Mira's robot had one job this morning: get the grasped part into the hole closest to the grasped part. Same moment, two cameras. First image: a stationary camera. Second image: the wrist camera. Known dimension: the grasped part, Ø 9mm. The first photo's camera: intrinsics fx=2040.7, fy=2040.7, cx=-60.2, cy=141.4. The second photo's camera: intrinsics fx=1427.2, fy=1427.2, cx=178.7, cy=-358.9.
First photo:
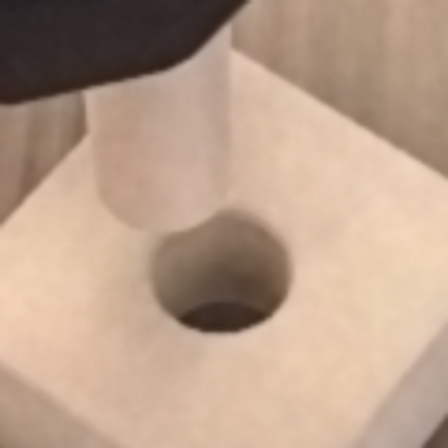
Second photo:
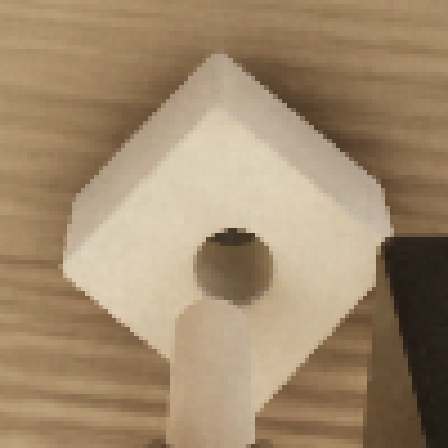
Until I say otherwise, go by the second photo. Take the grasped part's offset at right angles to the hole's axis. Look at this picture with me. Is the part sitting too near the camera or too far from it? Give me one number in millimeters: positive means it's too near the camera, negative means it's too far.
-3 mm

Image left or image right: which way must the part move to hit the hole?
Image right

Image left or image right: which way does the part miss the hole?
Image left
